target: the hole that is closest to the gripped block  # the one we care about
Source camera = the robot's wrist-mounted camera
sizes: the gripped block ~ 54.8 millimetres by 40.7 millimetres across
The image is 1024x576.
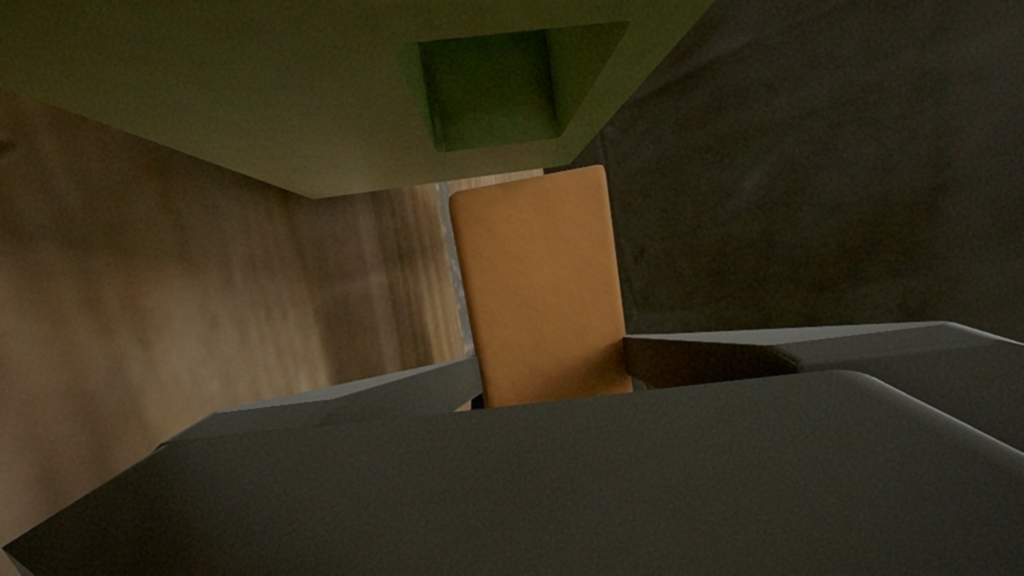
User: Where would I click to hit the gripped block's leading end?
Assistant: x=527, y=192
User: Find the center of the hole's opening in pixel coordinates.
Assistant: x=504, y=107
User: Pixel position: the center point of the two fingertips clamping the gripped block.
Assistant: x=551, y=362
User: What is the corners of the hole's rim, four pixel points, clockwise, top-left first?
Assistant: x=389, y=44, x=633, y=19, x=560, y=137, x=437, y=153
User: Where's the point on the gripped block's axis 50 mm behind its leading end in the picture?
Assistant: x=550, y=339
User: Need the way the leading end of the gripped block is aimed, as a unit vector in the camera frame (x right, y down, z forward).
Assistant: [-0.16, -0.98, -0.12]
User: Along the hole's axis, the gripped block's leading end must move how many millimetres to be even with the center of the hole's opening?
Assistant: 21 mm
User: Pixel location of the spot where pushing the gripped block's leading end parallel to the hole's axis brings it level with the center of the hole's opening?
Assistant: x=518, y=127
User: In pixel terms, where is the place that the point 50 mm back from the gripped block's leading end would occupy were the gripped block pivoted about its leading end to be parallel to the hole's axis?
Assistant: x=548, y=340
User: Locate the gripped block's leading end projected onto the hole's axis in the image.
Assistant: x=516, y=184
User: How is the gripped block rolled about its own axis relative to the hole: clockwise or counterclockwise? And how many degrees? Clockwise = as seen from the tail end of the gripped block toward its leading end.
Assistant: counterclockwise, 10°
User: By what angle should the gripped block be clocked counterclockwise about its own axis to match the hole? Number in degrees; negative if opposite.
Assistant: -10
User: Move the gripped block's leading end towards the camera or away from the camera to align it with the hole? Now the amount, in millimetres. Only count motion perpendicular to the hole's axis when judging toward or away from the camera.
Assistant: towards, 16 mm
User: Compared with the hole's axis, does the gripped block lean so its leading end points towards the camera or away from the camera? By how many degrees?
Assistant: towards, 1°
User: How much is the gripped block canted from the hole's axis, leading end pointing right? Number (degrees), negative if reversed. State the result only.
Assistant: -1
